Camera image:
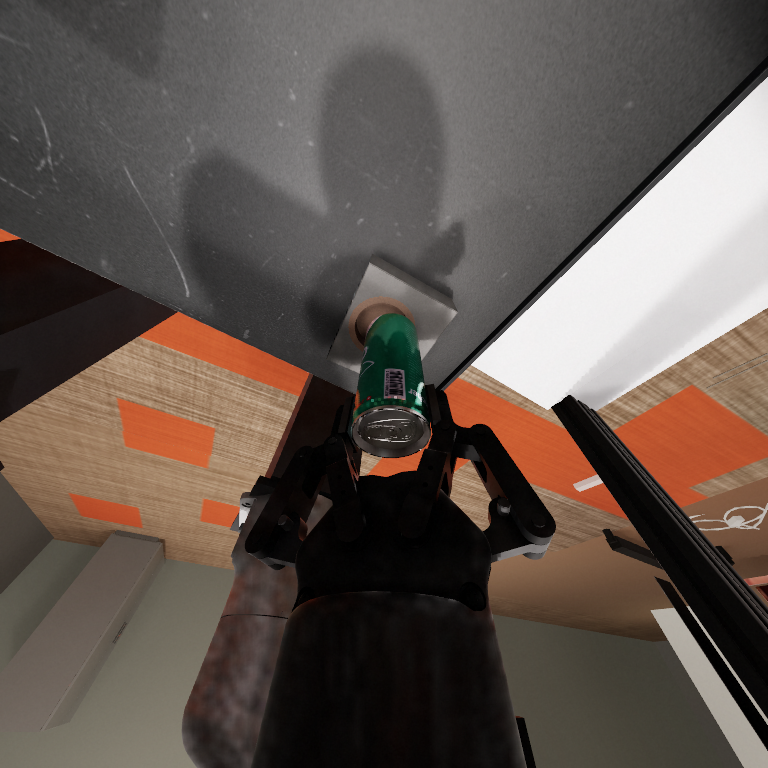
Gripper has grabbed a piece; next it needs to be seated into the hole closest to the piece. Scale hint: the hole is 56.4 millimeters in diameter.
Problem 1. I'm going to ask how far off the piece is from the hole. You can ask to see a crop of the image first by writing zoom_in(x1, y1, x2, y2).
zoom_in(260, 280, 460, 480)
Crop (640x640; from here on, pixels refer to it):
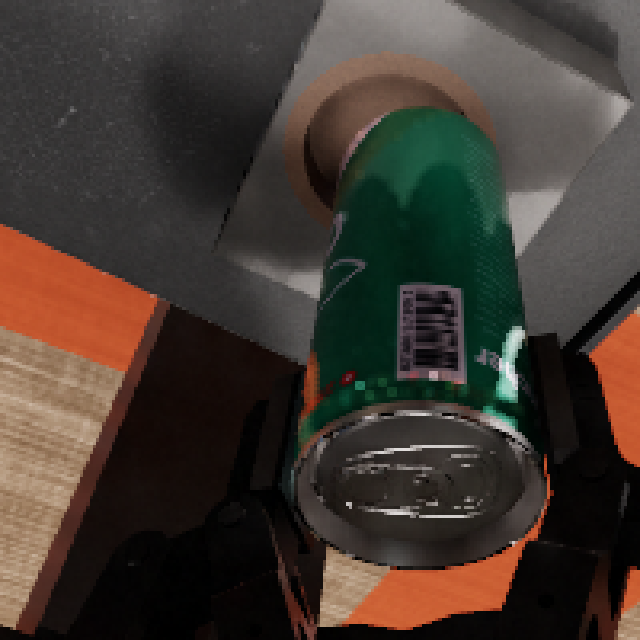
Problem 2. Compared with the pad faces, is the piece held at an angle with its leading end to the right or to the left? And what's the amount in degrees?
0°
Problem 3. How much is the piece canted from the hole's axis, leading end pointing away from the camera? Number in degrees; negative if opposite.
-2
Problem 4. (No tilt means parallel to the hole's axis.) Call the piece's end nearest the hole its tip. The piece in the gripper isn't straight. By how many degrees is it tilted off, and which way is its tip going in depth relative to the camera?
2°, tip toward the camera
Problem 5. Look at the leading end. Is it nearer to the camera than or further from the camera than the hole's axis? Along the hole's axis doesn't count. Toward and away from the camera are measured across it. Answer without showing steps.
further
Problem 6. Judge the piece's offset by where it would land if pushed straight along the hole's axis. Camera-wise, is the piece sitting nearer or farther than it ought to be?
farther
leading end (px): (421, 171)
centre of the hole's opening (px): (390, 159)
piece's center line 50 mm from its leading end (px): (420, 261)
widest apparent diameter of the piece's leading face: 144 px
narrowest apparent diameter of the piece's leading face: 128 px
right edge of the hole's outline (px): (476, 163)
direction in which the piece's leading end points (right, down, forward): [0.03, -0.65, 0.76]
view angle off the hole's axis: 27°
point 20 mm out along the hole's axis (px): (387, 189)
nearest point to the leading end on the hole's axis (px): (389, 161)
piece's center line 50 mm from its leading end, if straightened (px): (420, 256)
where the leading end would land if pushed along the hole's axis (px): (421, 168)
